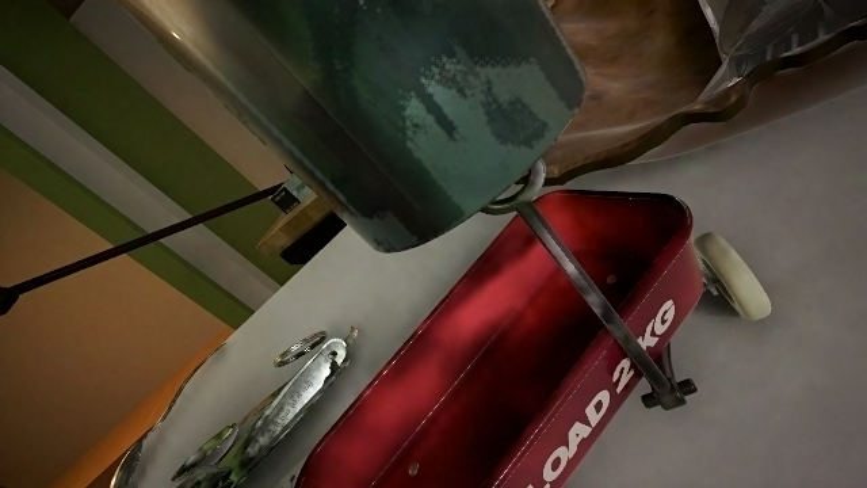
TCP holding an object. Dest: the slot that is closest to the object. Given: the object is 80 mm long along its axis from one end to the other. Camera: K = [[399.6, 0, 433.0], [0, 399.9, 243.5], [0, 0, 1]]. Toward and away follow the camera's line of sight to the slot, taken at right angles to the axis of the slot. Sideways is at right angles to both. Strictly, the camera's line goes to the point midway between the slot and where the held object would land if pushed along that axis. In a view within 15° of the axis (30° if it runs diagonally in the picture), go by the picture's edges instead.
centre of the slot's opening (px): (465, 359)
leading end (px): (467, 159)
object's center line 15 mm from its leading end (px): (384, 57)
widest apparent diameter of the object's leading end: 276 px
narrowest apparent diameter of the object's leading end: 80 px
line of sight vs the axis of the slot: 53°
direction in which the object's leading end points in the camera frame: [0.64, 0.67, 0.38]
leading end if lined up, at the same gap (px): (333, 239)
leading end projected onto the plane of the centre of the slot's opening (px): (606, 330)
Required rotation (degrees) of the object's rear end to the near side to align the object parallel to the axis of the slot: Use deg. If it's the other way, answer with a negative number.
1
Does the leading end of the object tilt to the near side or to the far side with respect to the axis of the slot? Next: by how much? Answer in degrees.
near side, 1°
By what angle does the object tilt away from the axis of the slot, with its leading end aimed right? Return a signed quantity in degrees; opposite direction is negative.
0
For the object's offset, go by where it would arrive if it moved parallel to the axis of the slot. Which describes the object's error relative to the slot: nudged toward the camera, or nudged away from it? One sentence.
It's nudged toward the camera.
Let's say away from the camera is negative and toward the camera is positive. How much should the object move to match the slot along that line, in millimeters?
-20 mm
